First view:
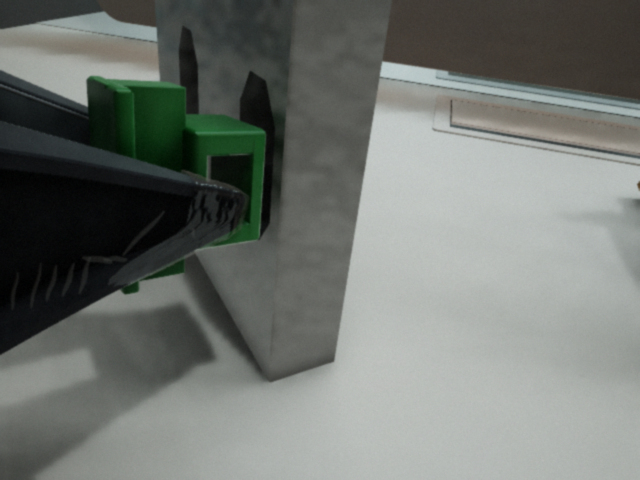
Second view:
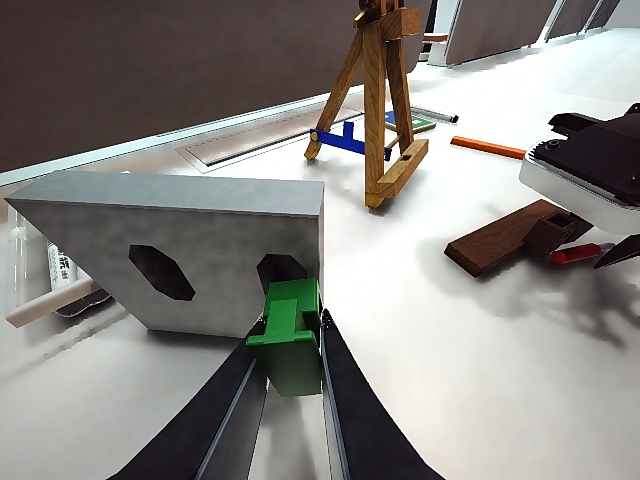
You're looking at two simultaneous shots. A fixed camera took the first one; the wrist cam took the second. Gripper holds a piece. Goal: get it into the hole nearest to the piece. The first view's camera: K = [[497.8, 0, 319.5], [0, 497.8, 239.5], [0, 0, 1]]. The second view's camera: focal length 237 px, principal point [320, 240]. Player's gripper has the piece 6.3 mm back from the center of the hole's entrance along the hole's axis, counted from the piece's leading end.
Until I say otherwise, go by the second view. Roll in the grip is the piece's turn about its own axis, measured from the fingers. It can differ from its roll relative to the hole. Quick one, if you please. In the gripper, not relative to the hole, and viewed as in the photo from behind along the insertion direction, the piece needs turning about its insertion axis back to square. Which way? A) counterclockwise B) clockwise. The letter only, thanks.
B
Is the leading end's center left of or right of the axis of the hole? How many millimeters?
Right, 8.0 mm
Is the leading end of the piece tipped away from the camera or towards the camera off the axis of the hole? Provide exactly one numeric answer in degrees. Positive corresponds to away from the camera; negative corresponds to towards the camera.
7.1
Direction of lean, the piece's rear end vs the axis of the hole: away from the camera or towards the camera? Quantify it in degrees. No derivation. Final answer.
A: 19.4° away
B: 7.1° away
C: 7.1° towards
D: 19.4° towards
C
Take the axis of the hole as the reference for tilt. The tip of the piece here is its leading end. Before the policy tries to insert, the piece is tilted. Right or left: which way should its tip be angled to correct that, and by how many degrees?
Right, 5.0 degrees
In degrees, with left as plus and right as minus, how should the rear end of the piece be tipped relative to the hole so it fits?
+5.0°
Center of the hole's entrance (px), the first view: [254, 160]
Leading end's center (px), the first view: [243, 176]
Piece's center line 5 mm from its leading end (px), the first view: [225, 177]
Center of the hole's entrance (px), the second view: [284, 285]
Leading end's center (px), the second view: [298, 298]
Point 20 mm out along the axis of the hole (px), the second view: [275, 323]
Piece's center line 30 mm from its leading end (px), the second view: [294, 362]
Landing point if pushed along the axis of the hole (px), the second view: [300, 287]
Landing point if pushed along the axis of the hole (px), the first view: [266, 173]
